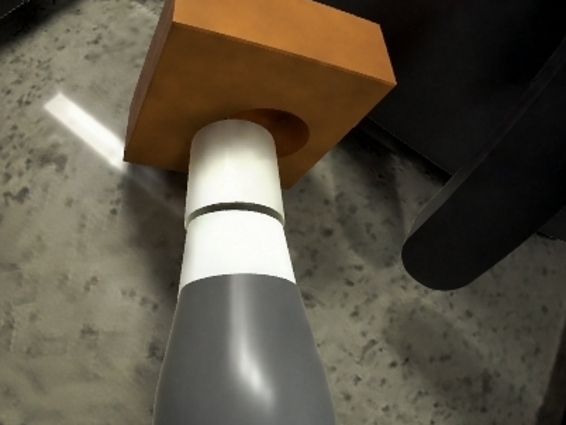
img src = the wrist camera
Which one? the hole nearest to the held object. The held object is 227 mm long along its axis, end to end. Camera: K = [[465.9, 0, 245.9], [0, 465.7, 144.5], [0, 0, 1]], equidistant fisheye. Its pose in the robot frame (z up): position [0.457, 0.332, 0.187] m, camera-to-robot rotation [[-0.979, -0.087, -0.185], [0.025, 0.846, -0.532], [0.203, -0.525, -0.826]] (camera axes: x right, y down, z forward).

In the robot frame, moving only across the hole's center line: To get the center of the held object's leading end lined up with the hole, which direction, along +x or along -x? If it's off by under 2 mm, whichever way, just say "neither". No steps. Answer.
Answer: -x
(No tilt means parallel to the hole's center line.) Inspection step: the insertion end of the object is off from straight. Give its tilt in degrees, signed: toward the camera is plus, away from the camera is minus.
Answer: -4°
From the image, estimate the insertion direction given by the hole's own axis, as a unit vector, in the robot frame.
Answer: [0.00, -1.00, 0.00]
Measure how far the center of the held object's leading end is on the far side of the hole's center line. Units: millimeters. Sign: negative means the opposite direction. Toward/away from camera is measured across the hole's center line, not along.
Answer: -2.6
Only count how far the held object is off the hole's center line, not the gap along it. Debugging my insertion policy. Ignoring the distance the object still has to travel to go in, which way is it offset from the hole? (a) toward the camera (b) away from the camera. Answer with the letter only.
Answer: a
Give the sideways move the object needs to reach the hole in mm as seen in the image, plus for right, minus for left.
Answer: +10.9 mm
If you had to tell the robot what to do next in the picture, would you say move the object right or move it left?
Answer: I'd say move it right.
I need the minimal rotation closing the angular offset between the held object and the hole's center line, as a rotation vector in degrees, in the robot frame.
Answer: [-4, 0, 0]
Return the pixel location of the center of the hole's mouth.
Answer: (261, 136)
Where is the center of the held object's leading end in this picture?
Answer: (233, 141)
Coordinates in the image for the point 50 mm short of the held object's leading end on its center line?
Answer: (237, 267)
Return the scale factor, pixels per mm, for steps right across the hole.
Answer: 2.6
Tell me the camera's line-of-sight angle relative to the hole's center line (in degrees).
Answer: 57°
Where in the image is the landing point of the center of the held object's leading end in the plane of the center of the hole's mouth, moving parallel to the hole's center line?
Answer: (233, 133)
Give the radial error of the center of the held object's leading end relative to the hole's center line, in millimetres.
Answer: 11.2 mm
